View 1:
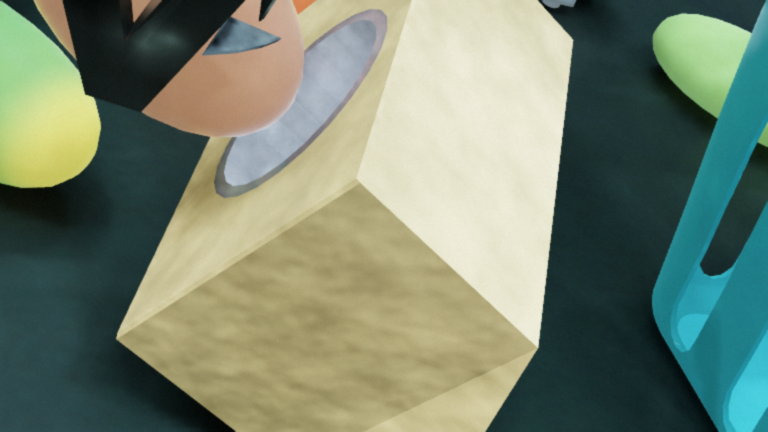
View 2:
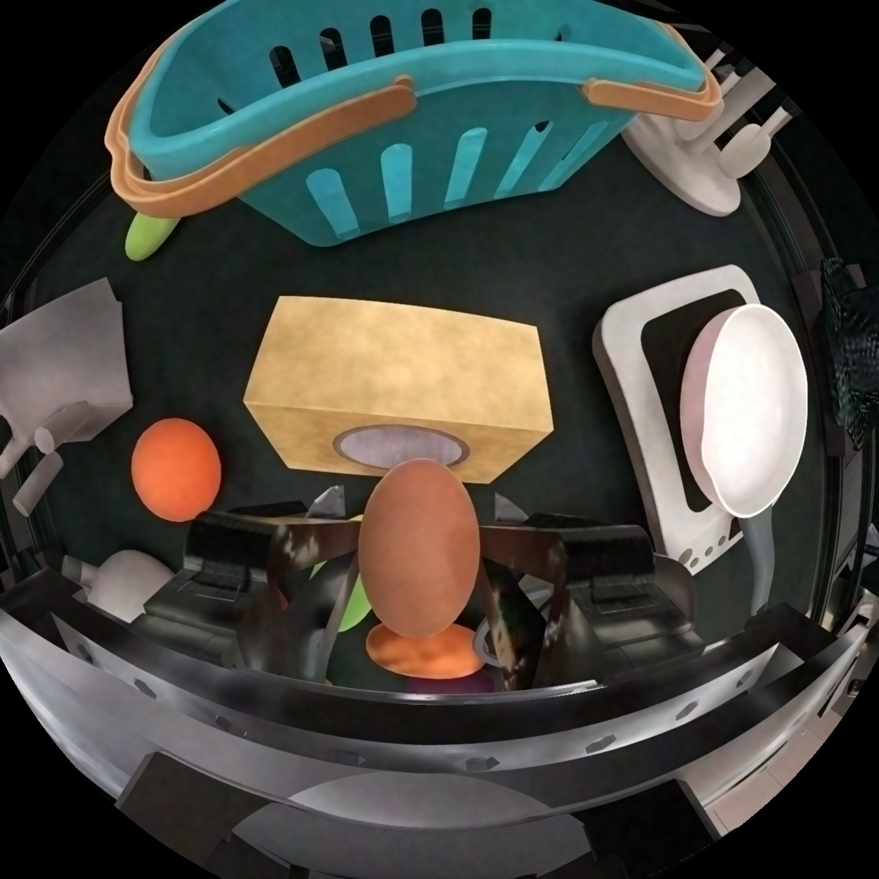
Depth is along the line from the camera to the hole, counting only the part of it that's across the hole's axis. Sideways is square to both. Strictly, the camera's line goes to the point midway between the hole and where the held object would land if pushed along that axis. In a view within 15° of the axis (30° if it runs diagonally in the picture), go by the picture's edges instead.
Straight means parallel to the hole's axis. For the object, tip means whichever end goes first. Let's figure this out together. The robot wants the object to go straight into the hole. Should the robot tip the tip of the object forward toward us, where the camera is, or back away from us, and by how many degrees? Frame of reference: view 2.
Forward toward us, 3.3 degrees.
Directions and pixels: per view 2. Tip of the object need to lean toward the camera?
Yes
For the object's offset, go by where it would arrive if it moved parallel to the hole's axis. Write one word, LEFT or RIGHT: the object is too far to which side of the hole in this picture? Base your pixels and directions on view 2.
RIGHT
